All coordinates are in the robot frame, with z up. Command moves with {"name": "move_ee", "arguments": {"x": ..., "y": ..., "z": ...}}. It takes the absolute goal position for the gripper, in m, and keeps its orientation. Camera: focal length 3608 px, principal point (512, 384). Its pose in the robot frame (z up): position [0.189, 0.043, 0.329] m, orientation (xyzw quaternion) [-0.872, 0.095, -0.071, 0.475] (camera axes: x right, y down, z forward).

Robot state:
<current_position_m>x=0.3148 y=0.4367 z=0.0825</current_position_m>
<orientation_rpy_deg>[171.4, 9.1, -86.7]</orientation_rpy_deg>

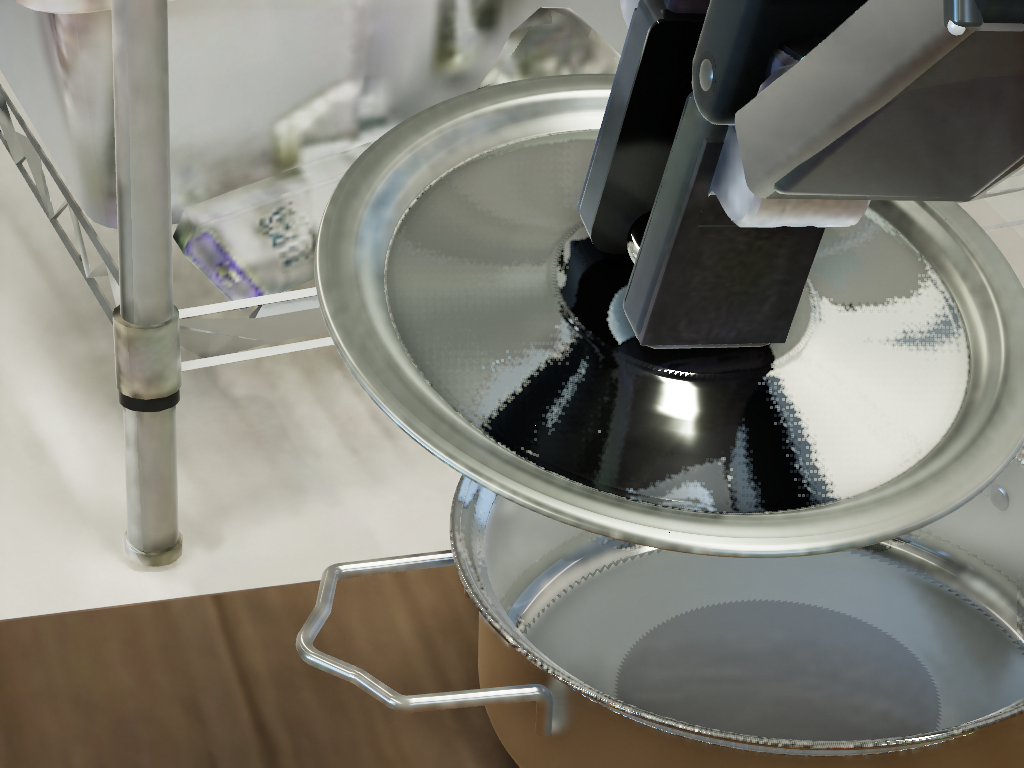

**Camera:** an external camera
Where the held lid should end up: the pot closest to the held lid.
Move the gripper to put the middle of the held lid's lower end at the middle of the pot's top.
{"name": "move_ee", "arguments": {"x": 0.3375, "y": 0.4463, "z": 0.0372}}
